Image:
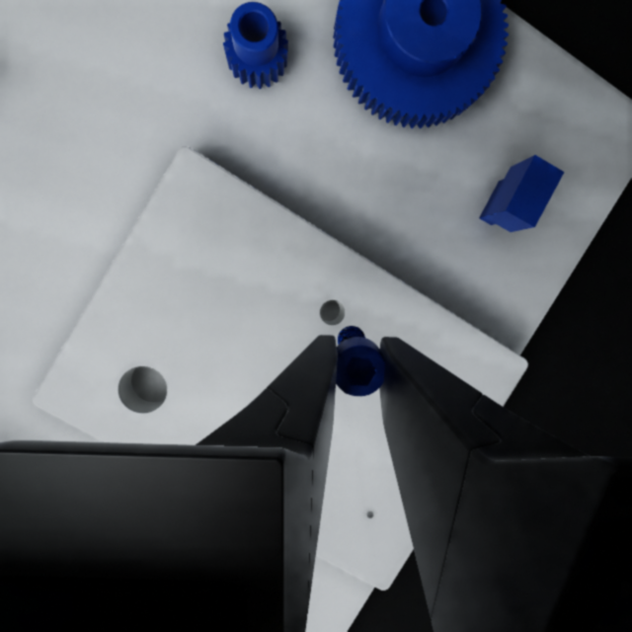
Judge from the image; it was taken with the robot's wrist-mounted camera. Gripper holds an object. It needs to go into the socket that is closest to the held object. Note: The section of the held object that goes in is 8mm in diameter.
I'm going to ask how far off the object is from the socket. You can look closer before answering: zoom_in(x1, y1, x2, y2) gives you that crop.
zoom_in(290, 280, 400, 390)
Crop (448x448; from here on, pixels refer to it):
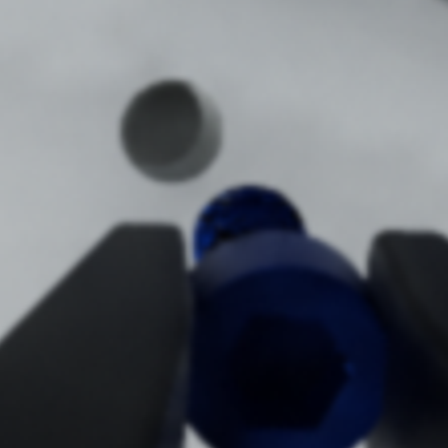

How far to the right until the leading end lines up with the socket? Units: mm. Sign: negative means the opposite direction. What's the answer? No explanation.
-1.7

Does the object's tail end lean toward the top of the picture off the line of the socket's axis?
no

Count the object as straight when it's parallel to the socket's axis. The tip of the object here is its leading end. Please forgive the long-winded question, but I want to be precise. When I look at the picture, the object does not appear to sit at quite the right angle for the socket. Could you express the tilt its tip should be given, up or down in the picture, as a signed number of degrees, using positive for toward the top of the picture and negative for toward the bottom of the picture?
-8.0°

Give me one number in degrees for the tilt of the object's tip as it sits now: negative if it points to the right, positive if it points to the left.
-4.9°

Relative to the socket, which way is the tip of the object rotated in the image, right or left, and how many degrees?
Right, 4.9 degrees

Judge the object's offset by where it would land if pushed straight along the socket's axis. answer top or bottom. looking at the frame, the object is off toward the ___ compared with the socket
bottom

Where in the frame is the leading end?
(248,237)

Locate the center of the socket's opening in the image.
(173,130)

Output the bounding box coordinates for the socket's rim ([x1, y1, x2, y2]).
[123, 80, 223, 181]

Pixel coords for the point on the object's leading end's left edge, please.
(191,236)

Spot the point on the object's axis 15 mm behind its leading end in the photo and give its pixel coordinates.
(265,301)

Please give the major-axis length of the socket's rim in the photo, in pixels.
102

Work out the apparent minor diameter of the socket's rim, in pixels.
99

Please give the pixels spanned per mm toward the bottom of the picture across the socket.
11.3

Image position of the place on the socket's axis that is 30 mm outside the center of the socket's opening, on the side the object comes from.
(222,161)

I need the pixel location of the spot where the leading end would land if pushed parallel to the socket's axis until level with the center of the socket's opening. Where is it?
(191,190)

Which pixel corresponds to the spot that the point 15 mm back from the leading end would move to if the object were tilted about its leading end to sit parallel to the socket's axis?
(286,269)
